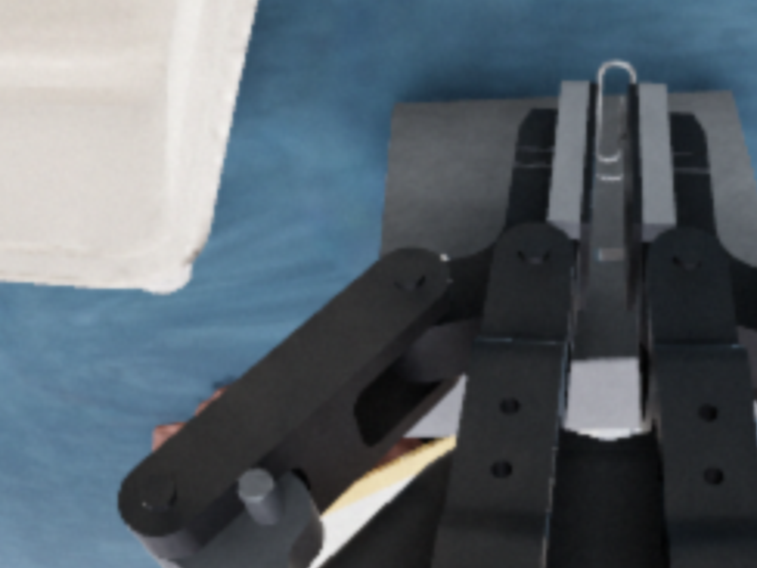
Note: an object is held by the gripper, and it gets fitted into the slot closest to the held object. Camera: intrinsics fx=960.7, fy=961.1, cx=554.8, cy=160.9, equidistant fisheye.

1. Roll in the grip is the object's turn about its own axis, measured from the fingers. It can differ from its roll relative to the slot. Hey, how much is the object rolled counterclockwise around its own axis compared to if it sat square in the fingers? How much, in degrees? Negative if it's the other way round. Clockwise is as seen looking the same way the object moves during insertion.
-1

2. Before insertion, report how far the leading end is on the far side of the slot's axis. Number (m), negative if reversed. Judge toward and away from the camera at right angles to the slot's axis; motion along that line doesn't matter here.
-0.002

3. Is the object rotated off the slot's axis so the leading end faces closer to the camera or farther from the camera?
closer

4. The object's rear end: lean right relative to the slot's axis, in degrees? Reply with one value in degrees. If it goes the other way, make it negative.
0

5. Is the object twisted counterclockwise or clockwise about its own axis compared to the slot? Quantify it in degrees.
7° clockwise
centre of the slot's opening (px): (622,253)
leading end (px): (608,179)
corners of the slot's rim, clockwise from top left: (598,249), (644,246), (646,258), (599,261)
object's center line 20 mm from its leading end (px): (612,103)
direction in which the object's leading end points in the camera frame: [0.00, 0.72, 0.69]
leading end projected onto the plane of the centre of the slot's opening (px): (603,259)
